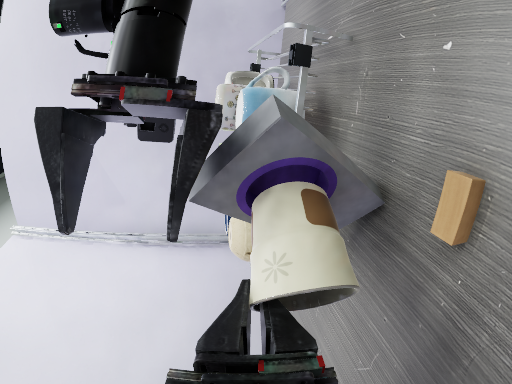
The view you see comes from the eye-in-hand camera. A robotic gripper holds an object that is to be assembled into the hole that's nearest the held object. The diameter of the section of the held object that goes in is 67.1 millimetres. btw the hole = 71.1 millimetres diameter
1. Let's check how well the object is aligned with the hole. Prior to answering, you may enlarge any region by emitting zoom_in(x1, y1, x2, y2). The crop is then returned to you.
zoom_in(160, 100, 420, 360)
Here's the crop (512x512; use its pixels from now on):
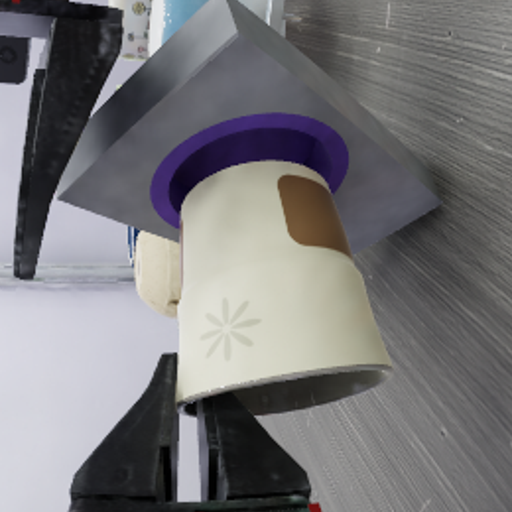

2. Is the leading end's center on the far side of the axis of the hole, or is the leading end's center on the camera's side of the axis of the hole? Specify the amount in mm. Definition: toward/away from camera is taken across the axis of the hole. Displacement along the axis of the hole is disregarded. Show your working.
Leading end at (256, 204), hole at (251, 185)
Gap along the axis ≈ 5.9 mm
Pushed straight in, it lands at (253, 193)
Its miss has a component of 8.2 px away from the camera
Scale that way ≈ 1.31 px/mm
Offset = 8.2 / 1.31 = 6.3 mm
Answer: Far side, 6.3 mm

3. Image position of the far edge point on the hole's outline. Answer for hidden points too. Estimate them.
(262, 225)

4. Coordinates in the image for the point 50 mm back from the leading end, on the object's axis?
(272, 313)

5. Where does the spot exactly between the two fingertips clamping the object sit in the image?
(188, 382)

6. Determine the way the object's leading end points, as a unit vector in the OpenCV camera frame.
[-0.06, -0.80, 0.60]

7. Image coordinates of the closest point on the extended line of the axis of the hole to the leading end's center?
(254, 196)
